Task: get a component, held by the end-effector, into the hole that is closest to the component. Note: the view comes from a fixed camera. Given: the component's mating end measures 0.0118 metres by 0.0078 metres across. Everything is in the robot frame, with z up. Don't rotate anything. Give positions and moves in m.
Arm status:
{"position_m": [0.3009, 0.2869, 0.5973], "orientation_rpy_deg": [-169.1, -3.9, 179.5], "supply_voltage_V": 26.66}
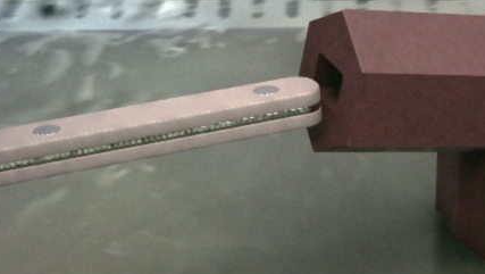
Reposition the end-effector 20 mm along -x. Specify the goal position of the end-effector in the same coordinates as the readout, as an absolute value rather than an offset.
[0.2809, 0.2869, 0.5973]
